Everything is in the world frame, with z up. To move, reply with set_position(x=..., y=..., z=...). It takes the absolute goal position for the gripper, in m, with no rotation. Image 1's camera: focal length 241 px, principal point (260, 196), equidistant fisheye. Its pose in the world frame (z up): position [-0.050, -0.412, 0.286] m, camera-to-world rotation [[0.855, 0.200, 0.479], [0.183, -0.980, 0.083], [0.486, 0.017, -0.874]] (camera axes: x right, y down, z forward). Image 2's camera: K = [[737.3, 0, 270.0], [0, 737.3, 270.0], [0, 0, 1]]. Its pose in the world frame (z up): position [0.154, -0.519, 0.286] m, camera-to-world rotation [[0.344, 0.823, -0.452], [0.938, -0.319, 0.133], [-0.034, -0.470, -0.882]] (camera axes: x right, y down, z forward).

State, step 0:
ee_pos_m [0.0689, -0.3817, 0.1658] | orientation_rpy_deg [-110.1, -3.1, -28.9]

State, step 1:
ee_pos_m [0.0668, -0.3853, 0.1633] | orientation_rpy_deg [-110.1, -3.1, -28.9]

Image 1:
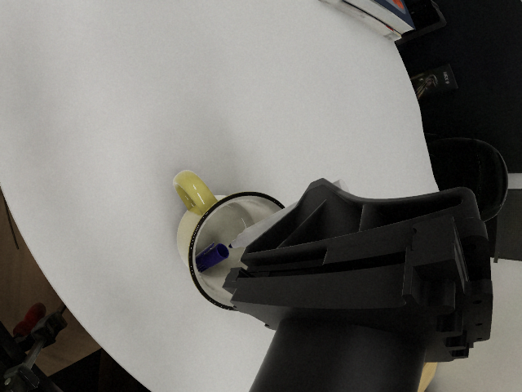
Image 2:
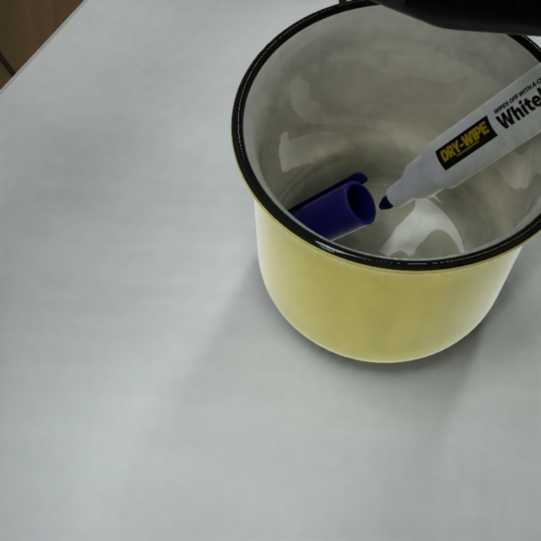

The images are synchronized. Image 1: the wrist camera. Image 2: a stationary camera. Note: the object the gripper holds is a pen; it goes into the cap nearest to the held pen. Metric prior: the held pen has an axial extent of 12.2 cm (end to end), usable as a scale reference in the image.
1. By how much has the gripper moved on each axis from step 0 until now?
[-0.0021, -0.0036, -0.0025]
